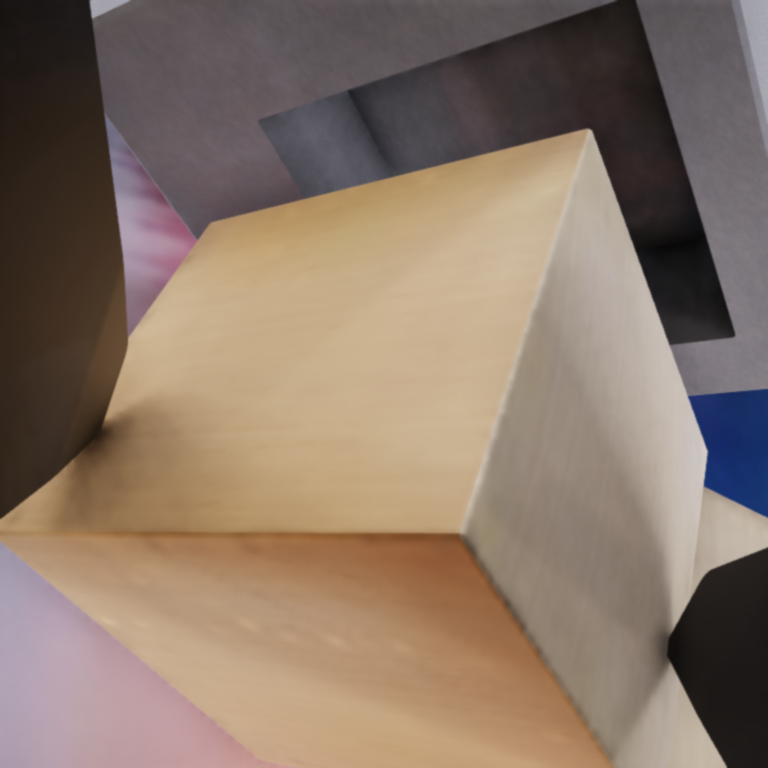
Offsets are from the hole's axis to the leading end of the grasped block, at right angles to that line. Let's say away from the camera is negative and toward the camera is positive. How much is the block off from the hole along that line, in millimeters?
-4.7 mm
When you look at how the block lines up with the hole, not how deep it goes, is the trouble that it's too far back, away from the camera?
Yes
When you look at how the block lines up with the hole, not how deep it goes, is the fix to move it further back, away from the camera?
No
